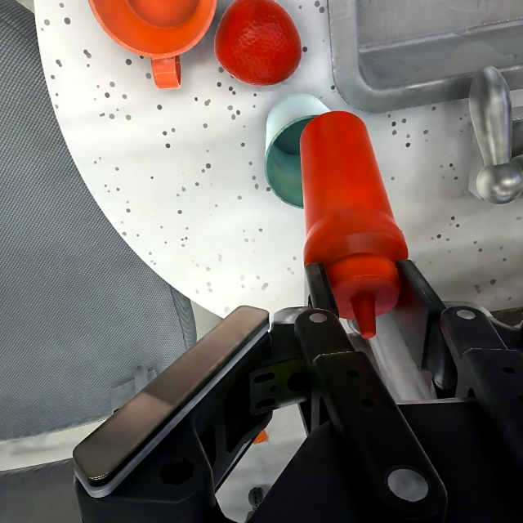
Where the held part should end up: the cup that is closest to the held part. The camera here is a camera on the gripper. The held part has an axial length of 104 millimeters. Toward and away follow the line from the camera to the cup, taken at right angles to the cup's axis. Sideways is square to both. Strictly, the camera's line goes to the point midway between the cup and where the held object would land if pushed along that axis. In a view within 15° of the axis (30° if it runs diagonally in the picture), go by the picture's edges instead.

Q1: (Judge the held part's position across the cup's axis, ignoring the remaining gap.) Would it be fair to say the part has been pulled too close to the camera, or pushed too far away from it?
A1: pulled
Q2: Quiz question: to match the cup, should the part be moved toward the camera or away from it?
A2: Away from it
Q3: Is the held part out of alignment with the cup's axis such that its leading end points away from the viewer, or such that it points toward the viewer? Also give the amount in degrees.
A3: toward, 15.7°
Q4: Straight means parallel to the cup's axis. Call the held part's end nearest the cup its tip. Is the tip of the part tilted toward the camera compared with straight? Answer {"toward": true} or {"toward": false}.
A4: {"toward": true}
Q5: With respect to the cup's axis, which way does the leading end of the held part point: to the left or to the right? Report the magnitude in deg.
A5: right, 10.5°
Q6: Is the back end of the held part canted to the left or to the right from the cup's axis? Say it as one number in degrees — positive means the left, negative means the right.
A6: 10.5
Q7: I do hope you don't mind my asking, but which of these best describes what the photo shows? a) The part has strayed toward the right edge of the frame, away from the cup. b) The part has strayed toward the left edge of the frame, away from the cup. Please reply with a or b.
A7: a
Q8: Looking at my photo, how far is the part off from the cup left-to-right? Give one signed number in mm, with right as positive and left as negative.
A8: +13.5 mm
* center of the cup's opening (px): (313, 165)
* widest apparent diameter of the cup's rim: 96 px
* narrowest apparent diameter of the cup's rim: 87 px
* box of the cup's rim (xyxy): [266, 118, 360, 207]
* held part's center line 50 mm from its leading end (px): (347, 216)
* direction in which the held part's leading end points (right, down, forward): [-0.01, -0.77, 0.63]
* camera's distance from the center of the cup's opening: 23.8 cm
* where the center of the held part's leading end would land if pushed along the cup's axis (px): (331, 134)
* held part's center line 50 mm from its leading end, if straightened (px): (357, 180)
